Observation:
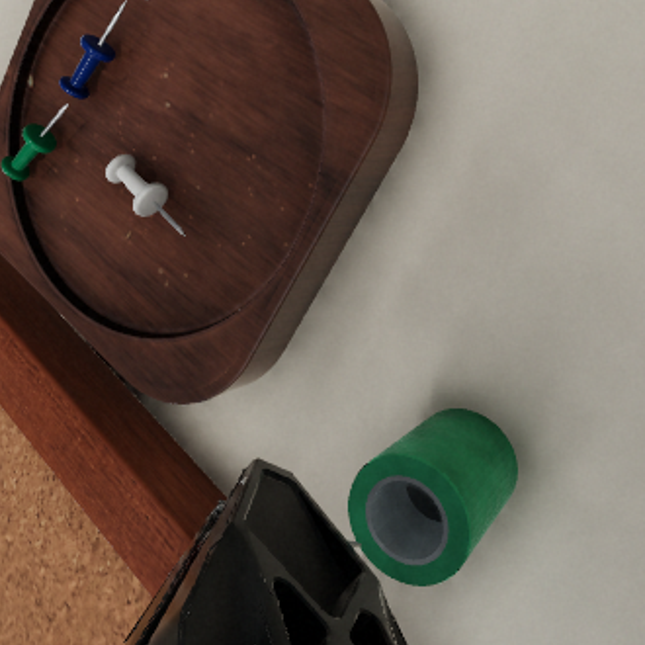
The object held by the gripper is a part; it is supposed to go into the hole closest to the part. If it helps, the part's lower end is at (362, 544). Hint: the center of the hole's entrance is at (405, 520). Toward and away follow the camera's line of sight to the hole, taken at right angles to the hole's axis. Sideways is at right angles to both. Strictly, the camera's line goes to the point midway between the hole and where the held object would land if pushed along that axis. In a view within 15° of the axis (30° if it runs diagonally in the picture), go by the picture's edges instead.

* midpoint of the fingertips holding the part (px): (248, 496)
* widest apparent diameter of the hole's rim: 84 px
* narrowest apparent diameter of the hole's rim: 66 px
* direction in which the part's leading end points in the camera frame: [0.76, 0.30, 0.58]
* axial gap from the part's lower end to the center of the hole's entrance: 4 mm
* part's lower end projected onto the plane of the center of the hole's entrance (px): (373, 533)
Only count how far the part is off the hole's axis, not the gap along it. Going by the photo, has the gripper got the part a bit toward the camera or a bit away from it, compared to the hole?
A bit away from the camera, 6 mm.
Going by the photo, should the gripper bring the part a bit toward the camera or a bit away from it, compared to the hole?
A bit toward the camera, 6 mm.
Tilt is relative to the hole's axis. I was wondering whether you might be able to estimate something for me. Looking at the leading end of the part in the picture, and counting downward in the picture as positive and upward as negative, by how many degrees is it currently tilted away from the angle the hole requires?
+28°
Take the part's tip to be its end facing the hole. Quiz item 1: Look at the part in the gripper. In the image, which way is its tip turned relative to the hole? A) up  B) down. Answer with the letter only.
B
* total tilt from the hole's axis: 28°
